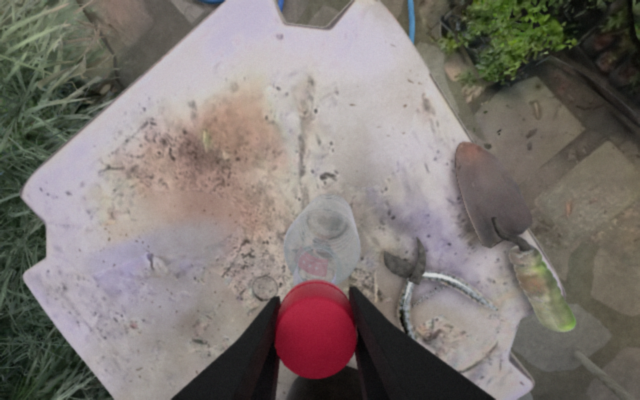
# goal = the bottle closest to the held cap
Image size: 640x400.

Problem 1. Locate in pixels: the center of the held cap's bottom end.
(315, 315)
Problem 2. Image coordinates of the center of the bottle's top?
(314, 280)
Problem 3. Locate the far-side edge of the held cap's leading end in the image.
(309, 350)
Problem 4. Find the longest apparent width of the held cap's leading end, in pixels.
73 px
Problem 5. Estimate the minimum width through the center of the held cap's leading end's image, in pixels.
71 px
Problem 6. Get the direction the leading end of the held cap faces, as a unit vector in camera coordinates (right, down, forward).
[-0.02, -0.02, 1.00]
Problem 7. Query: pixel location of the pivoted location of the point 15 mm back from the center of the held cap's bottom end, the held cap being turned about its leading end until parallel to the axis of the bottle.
(311, 339)
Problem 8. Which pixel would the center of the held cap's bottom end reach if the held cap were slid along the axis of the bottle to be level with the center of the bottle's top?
(321, 279)
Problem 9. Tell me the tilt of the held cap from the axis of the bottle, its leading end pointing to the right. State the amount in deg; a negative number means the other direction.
-5
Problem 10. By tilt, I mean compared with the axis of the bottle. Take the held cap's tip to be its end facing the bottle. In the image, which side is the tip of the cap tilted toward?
Left
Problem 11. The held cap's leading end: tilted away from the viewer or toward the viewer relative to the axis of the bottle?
Away
